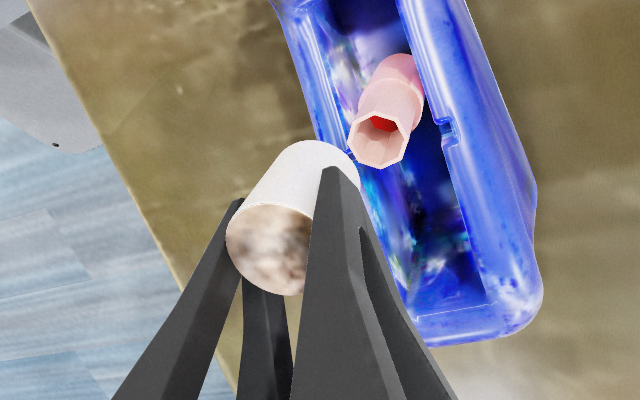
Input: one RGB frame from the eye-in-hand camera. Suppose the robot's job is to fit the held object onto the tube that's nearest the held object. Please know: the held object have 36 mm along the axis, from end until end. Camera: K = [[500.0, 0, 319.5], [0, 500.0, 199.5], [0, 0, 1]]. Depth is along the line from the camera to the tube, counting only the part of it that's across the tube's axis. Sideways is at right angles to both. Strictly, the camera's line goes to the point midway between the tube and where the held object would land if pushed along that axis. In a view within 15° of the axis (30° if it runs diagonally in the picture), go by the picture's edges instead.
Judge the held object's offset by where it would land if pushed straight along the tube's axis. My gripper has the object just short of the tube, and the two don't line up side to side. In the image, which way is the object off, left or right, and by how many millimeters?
Left, 11.6 mm
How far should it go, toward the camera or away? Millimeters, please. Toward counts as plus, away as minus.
+6.3 mm
